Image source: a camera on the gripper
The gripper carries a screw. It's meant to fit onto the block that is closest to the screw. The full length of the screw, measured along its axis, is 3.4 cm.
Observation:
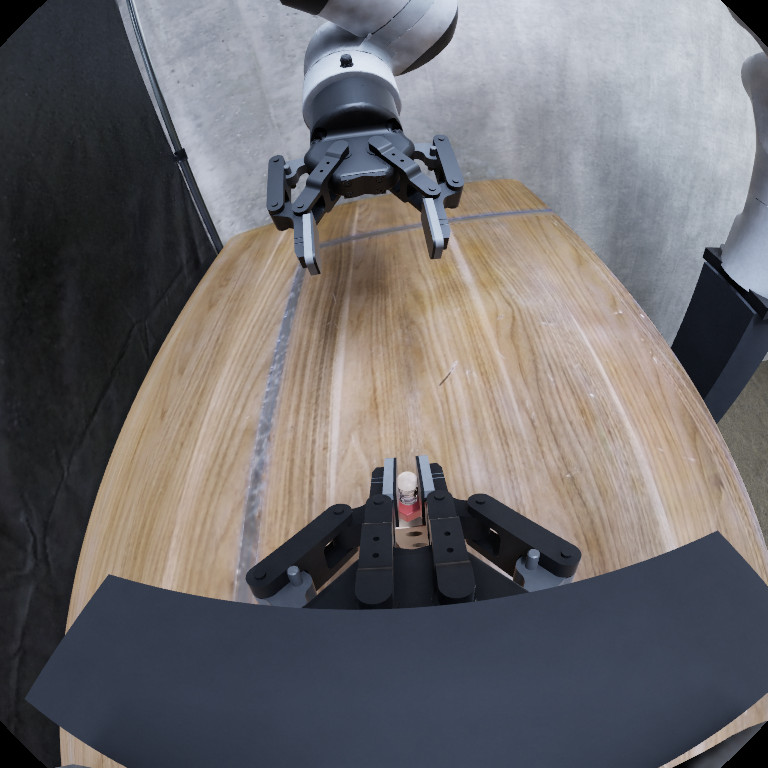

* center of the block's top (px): [409, 505]
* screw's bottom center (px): [408, 503]
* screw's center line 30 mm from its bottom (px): [407, 483]
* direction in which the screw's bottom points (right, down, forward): [0.08, 0.67, 0.74]
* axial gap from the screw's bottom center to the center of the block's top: 4.0 mm
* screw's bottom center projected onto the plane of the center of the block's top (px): [409, 506]
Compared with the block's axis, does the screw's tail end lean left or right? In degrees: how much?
right, 7 degrees
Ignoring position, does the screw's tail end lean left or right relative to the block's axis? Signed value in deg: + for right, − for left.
7
